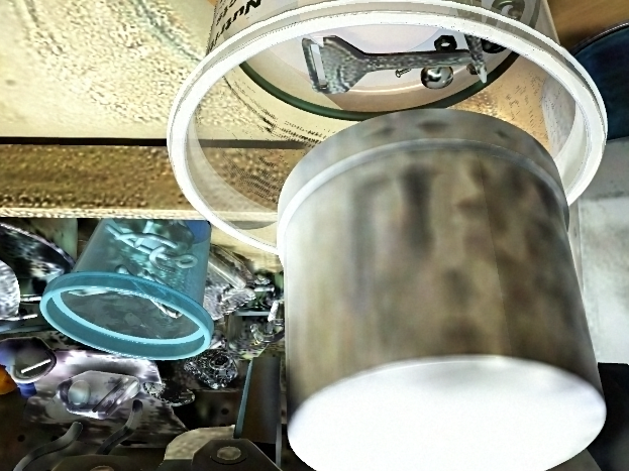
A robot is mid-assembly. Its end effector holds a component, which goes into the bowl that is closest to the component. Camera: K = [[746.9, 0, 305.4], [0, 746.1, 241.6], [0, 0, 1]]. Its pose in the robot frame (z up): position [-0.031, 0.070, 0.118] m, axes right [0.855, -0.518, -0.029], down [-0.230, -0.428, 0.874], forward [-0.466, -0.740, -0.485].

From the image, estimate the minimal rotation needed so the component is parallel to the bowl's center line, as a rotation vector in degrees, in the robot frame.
[7, -7, 0]

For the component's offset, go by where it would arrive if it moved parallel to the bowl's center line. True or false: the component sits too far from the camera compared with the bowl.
False

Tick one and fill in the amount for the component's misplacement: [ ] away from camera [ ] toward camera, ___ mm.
Toward camera, 6 mm

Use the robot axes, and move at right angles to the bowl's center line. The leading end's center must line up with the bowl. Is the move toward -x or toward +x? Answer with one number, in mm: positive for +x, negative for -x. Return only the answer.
-11

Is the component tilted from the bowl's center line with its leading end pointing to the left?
yes

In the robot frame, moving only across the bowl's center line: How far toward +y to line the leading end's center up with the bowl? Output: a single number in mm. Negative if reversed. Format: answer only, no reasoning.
-1

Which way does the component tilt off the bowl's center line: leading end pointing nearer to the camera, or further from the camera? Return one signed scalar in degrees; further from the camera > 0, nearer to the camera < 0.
9.0

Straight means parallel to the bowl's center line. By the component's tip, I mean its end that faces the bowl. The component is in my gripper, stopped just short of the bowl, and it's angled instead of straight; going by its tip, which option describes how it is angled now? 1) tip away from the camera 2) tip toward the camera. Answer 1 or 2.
1

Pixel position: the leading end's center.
[417, 214]

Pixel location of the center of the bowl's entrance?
[378, 171]

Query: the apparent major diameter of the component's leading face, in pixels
286 px

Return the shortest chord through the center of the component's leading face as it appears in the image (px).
182 px

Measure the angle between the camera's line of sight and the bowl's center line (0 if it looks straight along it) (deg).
55.6°

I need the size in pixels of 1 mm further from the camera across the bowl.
2.1

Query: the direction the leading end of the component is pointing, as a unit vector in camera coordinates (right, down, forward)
[-0.01, -0.78, 0.62]

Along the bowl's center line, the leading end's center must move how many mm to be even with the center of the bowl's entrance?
17 mm

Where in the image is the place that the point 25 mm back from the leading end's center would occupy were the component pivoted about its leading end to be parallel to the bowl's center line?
[421, 305]

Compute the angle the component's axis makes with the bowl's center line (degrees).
9.5°
